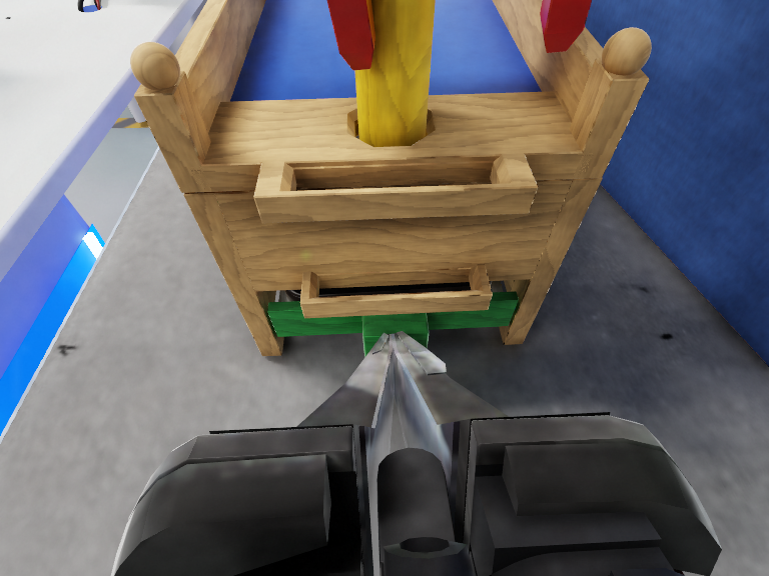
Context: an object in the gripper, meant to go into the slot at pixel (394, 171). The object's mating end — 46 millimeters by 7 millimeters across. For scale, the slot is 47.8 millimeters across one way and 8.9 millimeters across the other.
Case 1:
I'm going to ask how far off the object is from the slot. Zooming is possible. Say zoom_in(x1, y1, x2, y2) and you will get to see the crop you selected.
zoom_in(190, 0, 660, 470)
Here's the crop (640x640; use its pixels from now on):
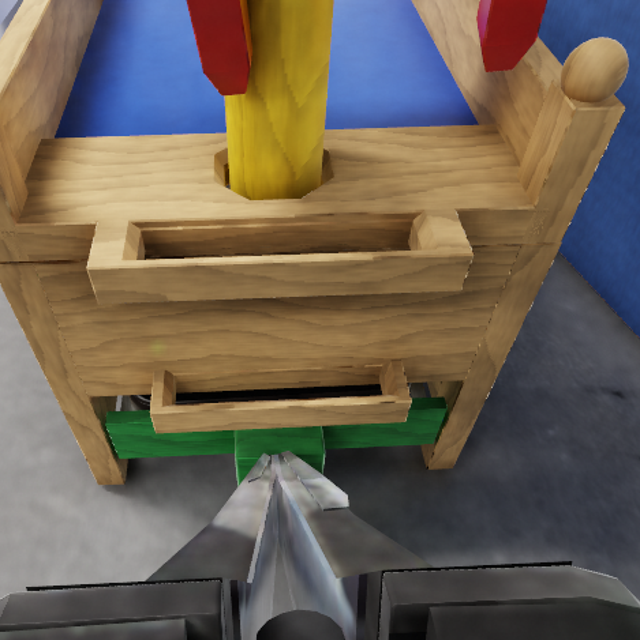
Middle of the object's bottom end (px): (361, 76)
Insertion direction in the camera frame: [0.01, 0.62, 0.79]
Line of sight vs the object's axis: 56°
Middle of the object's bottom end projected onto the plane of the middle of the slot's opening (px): (348, 195)
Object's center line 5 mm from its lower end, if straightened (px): (366, 40)
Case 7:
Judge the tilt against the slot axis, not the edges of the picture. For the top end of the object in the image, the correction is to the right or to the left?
right
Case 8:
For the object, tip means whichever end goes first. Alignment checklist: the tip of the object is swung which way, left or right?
right
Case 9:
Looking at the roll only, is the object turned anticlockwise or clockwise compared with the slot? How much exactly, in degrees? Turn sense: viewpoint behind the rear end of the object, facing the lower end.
Clockwise, 6°
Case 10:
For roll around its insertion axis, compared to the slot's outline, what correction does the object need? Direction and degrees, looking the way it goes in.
Counterclockwise 6°
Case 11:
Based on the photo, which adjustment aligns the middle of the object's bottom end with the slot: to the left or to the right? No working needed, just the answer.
Left
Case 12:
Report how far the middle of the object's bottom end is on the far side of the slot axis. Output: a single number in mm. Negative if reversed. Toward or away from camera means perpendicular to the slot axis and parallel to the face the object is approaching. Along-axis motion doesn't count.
12
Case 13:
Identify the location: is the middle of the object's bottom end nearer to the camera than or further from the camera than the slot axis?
Further
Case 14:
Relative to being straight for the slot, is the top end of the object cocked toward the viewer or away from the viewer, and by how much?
Toward the viewer, 10°
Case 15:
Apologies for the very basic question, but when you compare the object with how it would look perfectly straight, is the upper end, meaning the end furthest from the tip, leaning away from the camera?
No
